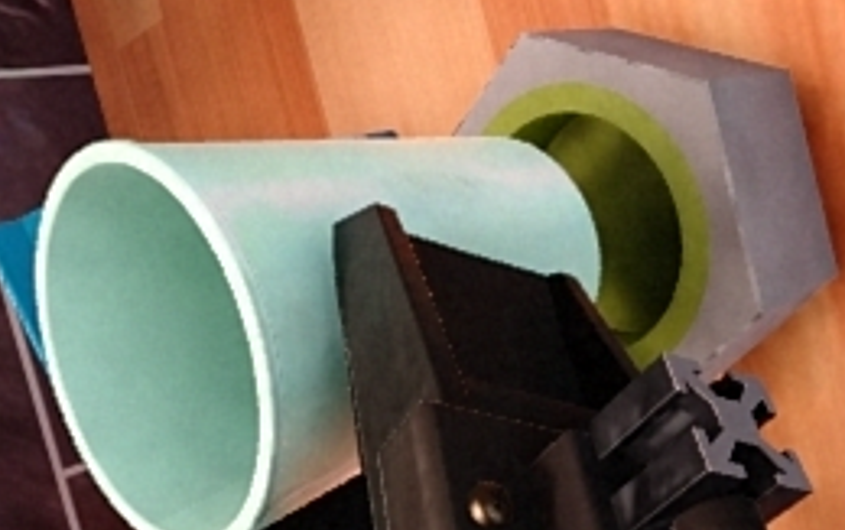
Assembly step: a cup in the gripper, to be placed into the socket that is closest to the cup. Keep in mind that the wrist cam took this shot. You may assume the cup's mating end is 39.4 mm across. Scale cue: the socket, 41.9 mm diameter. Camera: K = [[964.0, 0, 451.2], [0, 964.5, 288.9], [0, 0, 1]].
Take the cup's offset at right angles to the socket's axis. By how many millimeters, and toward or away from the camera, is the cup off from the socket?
2.4 mm away from the camera.
